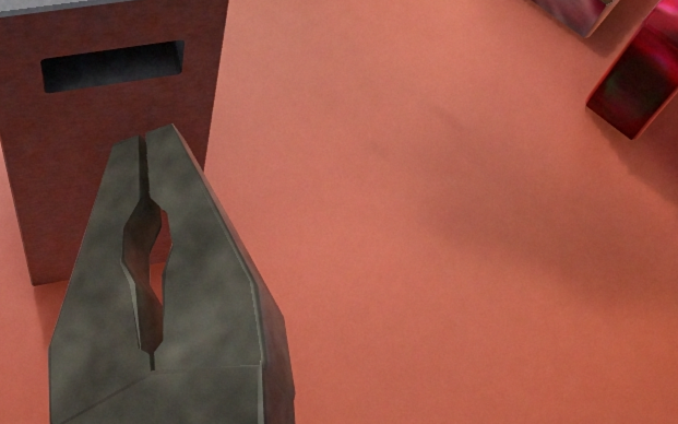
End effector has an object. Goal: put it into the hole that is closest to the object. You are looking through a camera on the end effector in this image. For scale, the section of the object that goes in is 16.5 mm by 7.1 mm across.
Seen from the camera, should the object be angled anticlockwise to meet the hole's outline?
No

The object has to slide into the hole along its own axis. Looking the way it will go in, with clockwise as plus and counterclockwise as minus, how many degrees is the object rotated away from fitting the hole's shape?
-24°

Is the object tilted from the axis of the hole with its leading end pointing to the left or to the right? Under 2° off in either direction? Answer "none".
right

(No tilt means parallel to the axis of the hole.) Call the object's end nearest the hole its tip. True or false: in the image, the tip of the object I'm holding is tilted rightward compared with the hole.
True

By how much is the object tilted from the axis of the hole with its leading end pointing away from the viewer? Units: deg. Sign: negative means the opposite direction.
11

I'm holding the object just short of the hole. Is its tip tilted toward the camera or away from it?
Away from the camera.

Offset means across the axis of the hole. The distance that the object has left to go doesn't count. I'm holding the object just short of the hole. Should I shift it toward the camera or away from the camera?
I should shift it away from the camera.

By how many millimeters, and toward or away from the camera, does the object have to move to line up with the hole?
1.6 mm away from the camera.

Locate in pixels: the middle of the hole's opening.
(113, 66)

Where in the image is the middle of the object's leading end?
(149, 141)

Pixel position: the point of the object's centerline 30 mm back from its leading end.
(169, 359)

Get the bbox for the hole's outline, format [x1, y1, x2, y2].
[40, 39, 184, 94]

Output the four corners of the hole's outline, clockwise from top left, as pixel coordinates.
(40, 59), (184, 39), (181, 74), (44, 94)

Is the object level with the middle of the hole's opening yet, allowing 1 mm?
no

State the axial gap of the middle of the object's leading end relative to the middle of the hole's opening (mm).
12.5 mm

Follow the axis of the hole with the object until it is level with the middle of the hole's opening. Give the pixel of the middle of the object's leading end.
(132, 57)

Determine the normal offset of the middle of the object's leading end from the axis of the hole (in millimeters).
3.1 mm
